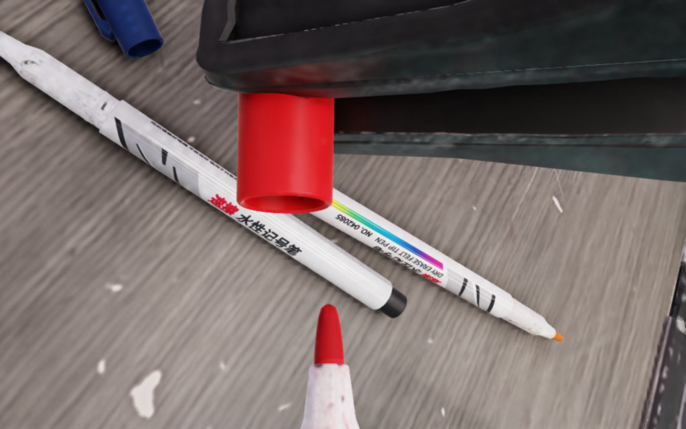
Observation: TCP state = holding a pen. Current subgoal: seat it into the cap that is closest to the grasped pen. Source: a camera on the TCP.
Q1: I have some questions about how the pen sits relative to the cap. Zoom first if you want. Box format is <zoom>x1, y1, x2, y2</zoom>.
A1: <zoom>170, 129, 470, 429</zoom>
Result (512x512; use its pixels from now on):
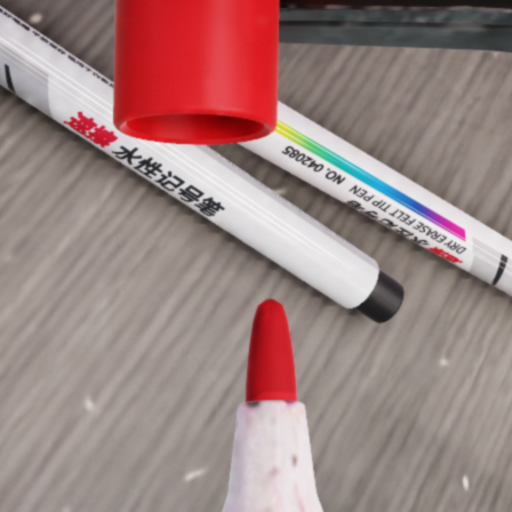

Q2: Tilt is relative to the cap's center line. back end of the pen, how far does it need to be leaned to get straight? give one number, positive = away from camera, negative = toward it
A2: +13°

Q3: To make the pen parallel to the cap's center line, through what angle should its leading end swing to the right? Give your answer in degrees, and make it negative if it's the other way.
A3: 0

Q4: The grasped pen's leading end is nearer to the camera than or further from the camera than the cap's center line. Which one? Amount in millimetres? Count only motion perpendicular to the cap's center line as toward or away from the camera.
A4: 5.1 mm further

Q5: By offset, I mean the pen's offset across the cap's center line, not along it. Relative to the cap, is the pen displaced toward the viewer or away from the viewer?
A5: Away from the viewer

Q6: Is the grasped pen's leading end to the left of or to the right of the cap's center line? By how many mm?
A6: 5.2 mm right

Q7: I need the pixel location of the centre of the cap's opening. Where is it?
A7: x=195, y=130

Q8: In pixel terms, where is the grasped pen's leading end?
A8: x=270, y=299

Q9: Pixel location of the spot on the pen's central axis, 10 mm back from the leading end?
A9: x=271, y=451

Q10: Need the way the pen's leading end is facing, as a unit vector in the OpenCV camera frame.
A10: [-0.02, -0.92, 0.40]

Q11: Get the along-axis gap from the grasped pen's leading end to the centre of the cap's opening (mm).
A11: 11.0

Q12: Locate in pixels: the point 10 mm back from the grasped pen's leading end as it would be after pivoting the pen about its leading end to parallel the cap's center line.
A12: x=270, y=449

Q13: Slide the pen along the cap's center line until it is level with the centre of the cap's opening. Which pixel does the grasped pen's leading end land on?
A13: x=270, y=145
